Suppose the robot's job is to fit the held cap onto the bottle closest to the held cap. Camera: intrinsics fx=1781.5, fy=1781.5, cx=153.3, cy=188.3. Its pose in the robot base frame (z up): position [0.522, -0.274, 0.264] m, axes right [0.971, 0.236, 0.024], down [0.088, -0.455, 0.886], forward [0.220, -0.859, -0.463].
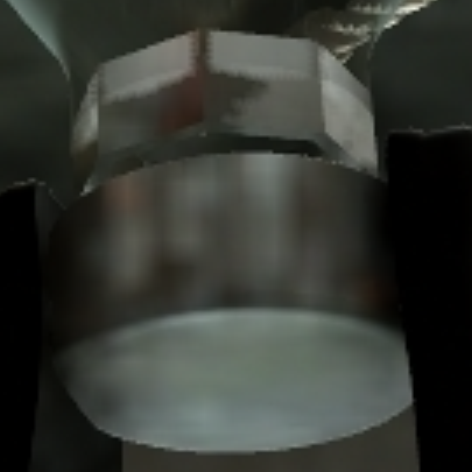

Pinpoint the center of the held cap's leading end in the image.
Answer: (235, 246)

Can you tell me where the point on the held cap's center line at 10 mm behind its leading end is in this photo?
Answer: (241, 364)

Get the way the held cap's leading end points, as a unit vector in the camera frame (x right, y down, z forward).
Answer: [-0.02, -0.87, 0.49]

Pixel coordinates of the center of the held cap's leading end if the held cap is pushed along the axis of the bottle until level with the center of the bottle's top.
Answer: (232, 180)

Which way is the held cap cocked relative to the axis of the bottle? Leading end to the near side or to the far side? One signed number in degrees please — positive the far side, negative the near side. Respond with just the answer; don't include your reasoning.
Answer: 2

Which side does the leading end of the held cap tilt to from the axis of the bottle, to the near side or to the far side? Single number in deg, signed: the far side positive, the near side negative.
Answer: 2

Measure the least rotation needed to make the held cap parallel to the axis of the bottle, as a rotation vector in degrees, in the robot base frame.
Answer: [2, 1, 0]

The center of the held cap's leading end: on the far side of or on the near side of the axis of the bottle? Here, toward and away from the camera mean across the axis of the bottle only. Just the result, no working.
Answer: Near side

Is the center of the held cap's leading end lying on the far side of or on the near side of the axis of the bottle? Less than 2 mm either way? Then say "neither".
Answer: Near side

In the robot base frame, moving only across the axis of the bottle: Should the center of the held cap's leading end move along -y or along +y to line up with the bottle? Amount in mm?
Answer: -y, 3 mm

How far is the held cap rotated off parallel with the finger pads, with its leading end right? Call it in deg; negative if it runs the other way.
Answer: 0

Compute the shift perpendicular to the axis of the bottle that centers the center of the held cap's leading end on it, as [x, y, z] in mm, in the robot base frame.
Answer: [0.1, -2.9, 0.0]

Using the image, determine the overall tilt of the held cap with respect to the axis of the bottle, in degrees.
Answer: 2°
